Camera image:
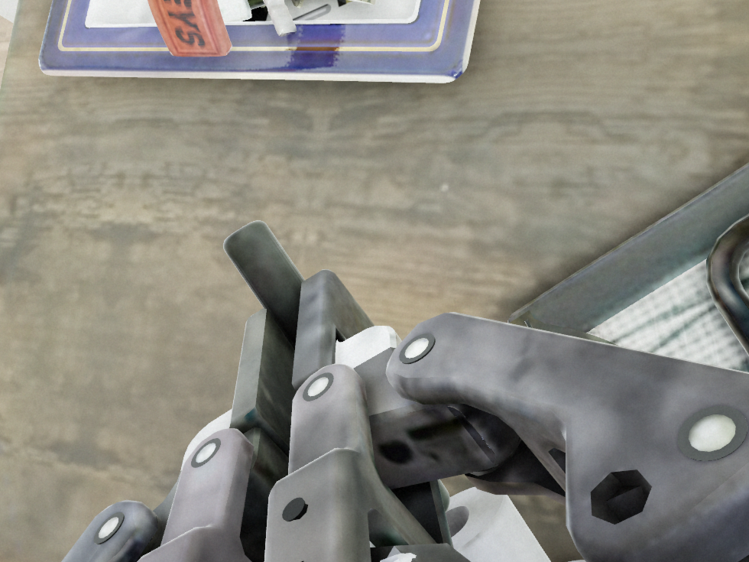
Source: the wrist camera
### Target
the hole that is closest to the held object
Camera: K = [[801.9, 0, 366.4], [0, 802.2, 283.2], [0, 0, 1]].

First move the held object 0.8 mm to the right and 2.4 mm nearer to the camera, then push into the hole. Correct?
Yes. It's already straight, so go ahead.
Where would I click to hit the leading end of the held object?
(433, 514)
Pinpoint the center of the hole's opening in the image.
(446, 525)
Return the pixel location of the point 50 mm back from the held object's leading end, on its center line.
(301, 319)
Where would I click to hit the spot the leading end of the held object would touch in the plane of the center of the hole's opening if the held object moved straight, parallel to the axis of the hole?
(440, 524)
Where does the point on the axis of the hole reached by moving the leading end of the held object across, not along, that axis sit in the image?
(439, 515)
